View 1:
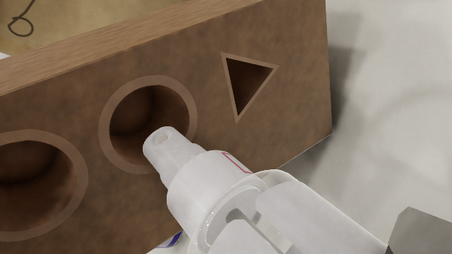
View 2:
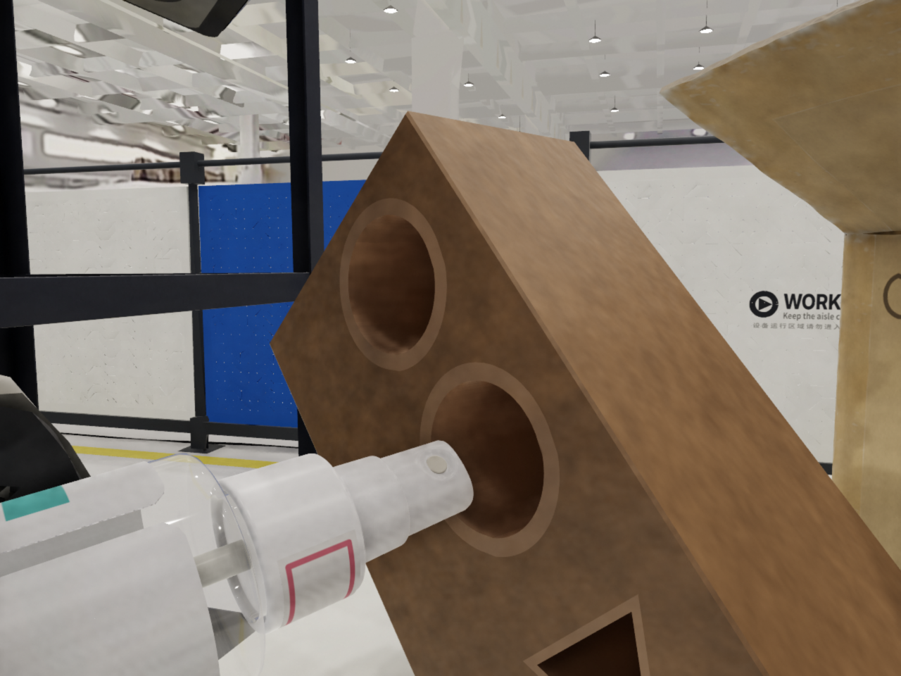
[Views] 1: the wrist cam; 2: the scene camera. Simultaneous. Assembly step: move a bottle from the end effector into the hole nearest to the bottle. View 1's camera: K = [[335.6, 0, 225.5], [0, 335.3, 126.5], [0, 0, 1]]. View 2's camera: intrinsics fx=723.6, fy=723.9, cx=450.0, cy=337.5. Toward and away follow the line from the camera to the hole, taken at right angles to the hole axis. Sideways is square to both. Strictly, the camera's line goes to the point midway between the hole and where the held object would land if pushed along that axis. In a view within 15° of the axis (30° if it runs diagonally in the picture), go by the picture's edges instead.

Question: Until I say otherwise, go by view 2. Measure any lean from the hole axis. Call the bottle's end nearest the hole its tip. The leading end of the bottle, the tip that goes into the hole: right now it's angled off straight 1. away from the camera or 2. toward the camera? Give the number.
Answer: 2

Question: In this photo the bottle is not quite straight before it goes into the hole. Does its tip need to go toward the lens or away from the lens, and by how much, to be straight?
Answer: Away from the lens, 10°

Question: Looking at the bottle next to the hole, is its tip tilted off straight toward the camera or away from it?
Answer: Its tip is tilted off toward the camera.

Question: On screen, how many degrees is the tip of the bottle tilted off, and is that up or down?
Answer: 5°, up

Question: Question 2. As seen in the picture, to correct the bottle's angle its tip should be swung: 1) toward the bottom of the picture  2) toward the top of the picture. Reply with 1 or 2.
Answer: 1

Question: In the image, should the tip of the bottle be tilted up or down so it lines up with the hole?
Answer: down

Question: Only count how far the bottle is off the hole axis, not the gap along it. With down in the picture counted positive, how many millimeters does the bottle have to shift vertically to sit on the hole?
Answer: -1 mm

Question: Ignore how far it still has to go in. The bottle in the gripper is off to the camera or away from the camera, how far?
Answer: Away from the camera, 5 mm.

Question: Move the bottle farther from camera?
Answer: No

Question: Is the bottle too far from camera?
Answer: Yes
